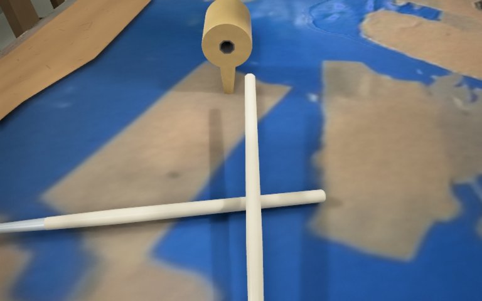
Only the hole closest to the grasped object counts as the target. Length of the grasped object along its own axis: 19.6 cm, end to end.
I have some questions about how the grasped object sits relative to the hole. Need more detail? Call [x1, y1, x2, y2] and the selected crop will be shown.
[180, 20, 290, 130]
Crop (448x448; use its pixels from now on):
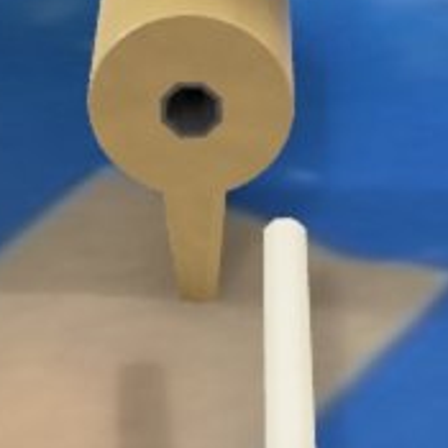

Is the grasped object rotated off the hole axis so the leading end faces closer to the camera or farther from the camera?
Closer

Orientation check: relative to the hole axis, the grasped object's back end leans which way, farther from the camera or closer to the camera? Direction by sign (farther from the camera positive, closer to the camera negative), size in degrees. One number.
6

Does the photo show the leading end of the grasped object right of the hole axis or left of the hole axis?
Right

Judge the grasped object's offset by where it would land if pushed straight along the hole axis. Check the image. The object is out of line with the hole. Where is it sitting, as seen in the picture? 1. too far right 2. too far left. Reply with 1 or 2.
1

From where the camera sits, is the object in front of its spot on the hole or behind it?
behind

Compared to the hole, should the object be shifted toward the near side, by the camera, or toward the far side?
Toward the near side, 9 mm.

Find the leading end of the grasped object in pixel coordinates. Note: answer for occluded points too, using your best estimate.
[284, 230]

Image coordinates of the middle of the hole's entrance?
[191, 110]

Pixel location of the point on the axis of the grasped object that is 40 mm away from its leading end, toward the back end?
[289, 432]

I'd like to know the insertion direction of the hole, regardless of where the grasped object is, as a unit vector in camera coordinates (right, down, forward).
[0.00, -0.73, 0.69]

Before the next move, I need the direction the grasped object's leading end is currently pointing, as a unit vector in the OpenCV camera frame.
[0.00, -0.79, 0.61]

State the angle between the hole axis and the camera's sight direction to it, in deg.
31 degrees

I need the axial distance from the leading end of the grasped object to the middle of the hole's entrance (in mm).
19 mm

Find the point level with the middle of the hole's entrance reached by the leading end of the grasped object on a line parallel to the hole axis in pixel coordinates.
[282, 159]

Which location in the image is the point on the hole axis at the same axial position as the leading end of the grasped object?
[187, 180]
